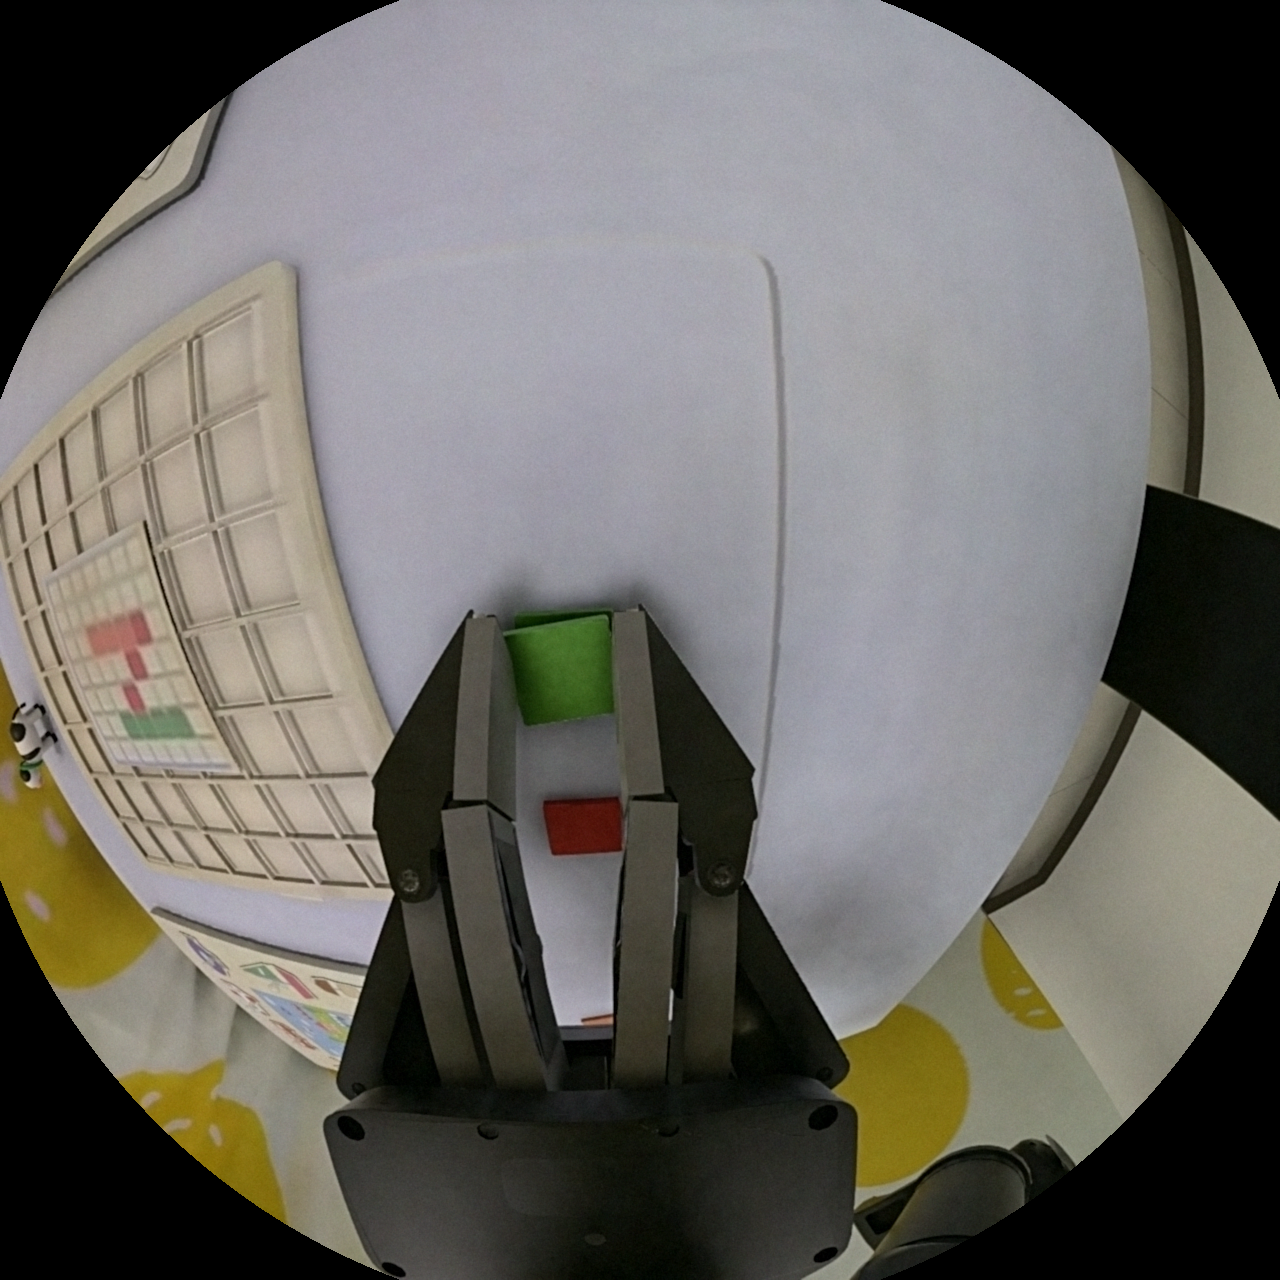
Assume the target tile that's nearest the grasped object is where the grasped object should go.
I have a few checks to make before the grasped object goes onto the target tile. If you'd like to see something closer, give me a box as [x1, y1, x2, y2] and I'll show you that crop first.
[440, 540, 640, 740]
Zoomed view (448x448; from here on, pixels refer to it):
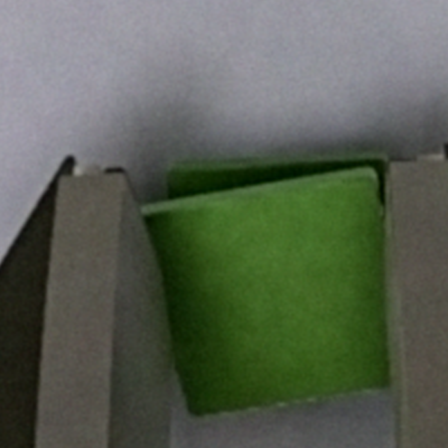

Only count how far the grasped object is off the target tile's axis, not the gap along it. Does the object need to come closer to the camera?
No.

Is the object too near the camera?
Yes

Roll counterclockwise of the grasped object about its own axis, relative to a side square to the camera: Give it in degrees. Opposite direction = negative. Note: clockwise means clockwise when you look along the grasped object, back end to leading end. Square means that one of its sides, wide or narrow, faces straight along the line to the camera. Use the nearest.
16

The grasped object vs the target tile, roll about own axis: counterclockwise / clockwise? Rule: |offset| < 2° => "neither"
Counterclockwise

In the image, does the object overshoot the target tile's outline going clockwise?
No.

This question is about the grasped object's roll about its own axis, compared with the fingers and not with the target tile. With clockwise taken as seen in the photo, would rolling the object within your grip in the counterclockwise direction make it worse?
Yes

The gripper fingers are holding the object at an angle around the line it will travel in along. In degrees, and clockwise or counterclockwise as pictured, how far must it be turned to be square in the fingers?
8 degrees, clockwise

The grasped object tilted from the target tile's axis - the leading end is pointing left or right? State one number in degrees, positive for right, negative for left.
1

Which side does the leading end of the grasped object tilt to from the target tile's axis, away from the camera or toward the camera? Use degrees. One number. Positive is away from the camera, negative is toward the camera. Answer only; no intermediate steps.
-2

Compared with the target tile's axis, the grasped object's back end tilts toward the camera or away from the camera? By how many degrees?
Away, 2°

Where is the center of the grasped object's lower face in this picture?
[277, 292]

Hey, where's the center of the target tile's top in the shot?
[283, 265]

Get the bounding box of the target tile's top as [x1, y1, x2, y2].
[164, 157, 394, 364]

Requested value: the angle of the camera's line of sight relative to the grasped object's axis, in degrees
29°

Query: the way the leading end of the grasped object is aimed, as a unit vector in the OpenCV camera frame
[-0.11, -0.43, 0.90]

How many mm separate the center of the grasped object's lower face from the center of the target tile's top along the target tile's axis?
11.0 mm

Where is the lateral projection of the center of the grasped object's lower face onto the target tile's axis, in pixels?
[281, 308]

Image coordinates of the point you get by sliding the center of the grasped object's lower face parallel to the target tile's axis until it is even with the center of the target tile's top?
[279, 249]

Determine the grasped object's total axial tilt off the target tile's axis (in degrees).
2°
